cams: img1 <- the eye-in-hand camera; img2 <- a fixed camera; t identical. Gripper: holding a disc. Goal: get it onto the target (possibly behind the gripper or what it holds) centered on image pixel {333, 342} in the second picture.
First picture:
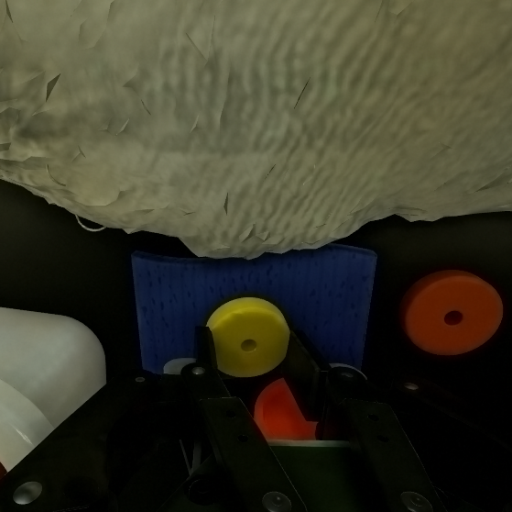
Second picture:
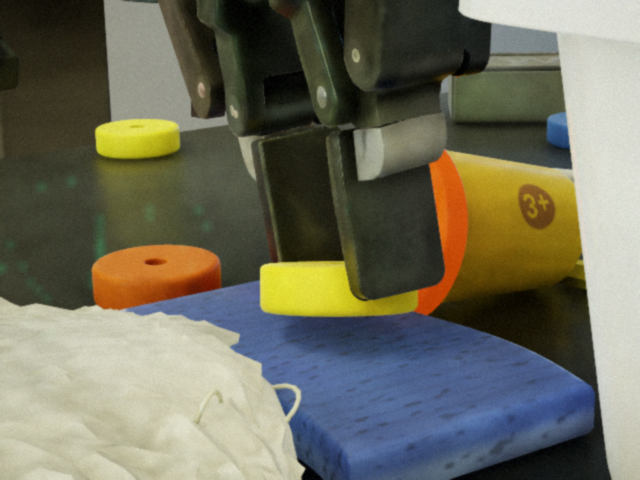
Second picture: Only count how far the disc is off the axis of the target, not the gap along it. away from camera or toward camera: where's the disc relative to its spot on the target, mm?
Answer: away from camera, 0.9 mm
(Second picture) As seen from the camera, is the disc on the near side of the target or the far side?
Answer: far
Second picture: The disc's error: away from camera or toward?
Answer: Away from the camera.
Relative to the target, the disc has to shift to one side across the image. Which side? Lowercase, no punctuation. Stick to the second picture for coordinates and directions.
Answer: left
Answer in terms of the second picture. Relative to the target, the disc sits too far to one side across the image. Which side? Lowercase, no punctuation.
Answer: right
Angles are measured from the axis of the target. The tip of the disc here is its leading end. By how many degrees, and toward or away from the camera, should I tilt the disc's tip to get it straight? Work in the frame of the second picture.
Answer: 15 degrees, away from the camera.
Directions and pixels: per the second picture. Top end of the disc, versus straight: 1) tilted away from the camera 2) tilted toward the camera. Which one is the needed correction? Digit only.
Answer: 2
